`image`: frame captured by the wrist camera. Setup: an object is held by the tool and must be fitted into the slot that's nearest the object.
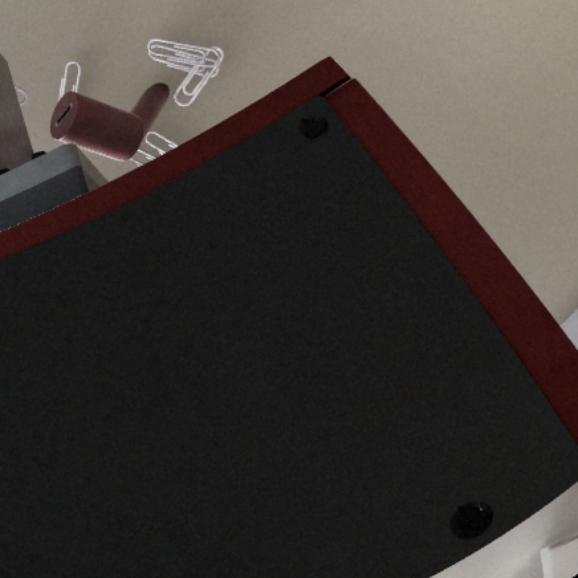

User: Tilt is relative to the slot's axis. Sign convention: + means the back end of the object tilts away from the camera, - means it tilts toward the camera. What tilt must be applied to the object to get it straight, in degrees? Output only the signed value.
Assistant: +6
